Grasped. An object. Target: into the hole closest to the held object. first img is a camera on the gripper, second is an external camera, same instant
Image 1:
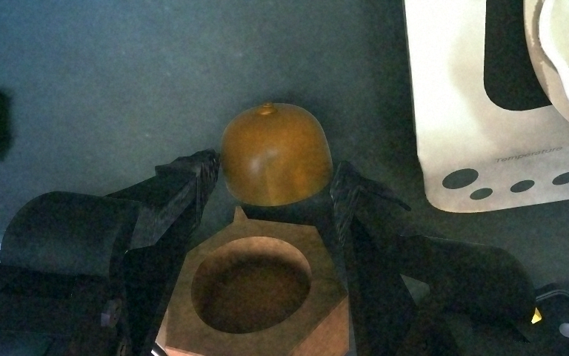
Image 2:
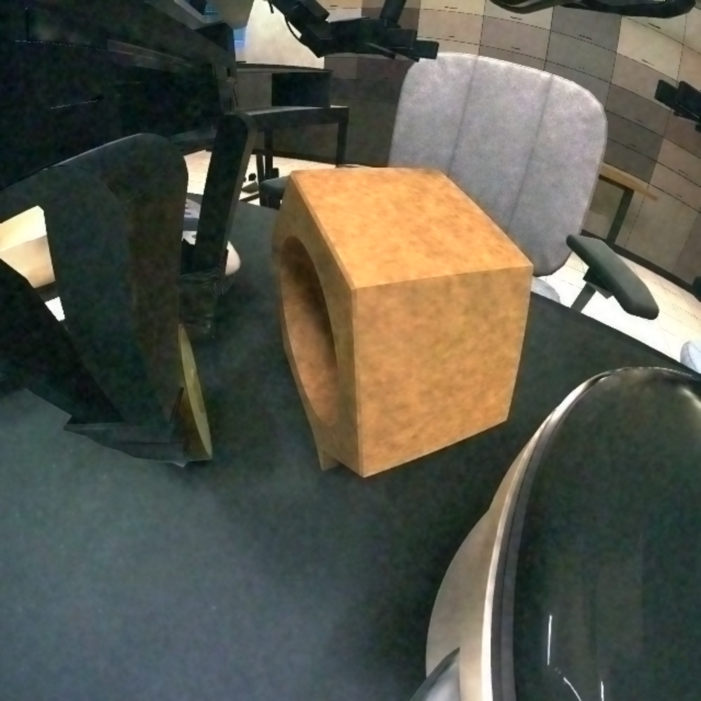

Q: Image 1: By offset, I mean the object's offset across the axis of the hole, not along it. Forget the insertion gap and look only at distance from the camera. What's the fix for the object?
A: Move it toward the camera.
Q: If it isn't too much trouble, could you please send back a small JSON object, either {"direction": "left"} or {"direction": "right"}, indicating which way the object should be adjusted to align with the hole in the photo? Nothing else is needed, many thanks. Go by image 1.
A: {"direction": "left"}
